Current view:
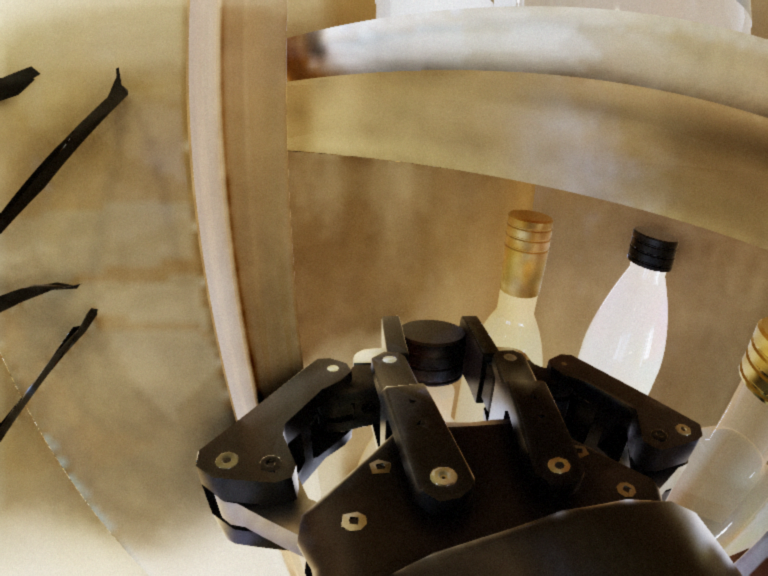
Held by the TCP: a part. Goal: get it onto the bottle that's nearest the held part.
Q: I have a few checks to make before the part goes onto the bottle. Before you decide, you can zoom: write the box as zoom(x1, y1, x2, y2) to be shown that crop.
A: zoom(370, 320, 490, 440)
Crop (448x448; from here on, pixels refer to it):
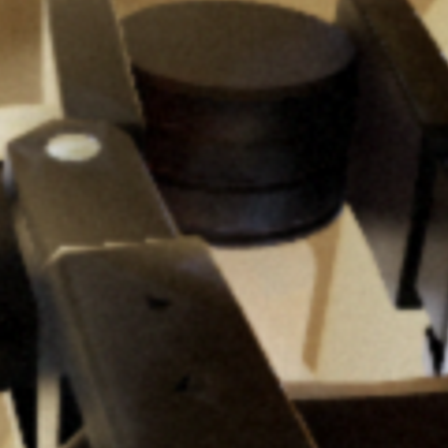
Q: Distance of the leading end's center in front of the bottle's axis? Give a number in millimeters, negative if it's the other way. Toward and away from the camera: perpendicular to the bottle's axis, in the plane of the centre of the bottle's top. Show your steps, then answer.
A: Leading end at (221, 189), bottle at (210, 259)
Gap along the axis ≈ 7.4 mm
Pushed straight on, it lands at (216, 238)
Its miss has a component of 21.9 px away from the viewer
Scale that way ≈ 5.26 px/mm
Offset = 21.9 / 5.26 = 4.2 mm
=> -4.2
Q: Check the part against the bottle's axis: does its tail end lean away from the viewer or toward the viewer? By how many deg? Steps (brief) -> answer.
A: Leading end at (221, 189)
10 mm back along its center line: (226, 112)
If it were straight, that would be at (228, 119)
The difference has a component of 8.6 px away from the viewer
At about 4.88 px/mm, that's 8.6 / 4.88 = 1.8 mm
Its tail end leans asin(1.8 / 10) = 10° that way, so its leading end points toward the viewer
=> 10° away
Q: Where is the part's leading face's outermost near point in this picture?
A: (214, 250)
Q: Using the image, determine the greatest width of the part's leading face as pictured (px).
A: 253
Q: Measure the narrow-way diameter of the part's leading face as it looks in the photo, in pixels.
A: 113
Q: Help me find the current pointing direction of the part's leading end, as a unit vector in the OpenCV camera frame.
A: [-0.02, 0.97, 0.26]
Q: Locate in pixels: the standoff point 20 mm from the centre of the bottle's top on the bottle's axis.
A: (224, 121)
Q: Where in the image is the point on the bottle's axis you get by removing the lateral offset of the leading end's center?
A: (215, 210)
